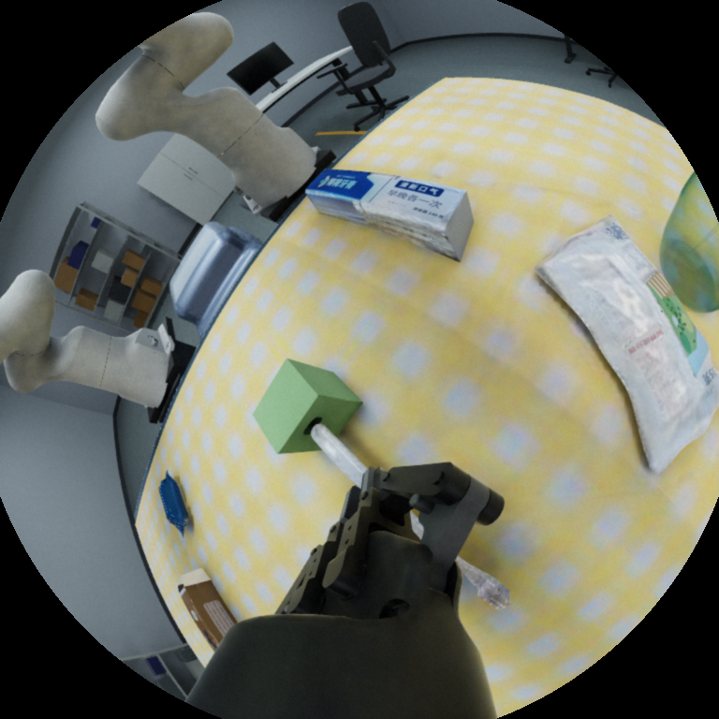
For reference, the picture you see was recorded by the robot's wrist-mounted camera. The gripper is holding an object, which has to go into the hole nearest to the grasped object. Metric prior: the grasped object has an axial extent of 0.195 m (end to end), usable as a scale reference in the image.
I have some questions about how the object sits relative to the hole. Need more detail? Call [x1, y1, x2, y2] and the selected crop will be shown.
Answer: [260, 380, 360, 480]
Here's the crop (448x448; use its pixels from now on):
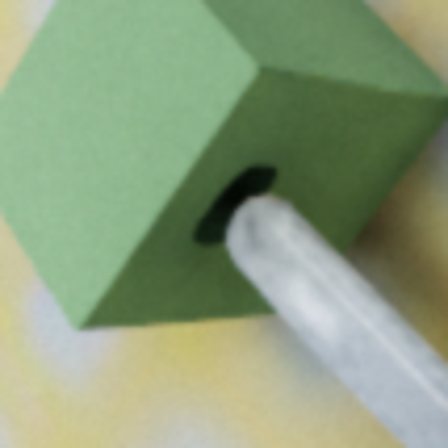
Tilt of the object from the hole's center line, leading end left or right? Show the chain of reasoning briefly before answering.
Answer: Leading end at (240, 208)
30 mm back along its center line: (351, 333)
If it were straight, that would be at (345, 334)
The difference has a component of 6.0 px right
At about 6.14 px/mm, that's 6.0 / 6.14 = 1.0 mm
Its back end leans asin(1.0 / 30) = 2° that way, so its leading end points left
Answer: Left
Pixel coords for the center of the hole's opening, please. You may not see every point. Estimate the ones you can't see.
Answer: (235, 206)
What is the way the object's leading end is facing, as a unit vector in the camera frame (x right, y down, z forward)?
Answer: [-0.67, -0.57, 0.47]
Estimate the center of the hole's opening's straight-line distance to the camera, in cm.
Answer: 20.7 cm
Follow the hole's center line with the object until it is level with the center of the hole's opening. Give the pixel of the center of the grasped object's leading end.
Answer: (237, 204)
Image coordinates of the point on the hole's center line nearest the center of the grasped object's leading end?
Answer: (238, 210)
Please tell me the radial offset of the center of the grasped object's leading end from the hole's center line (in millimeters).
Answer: 0.5
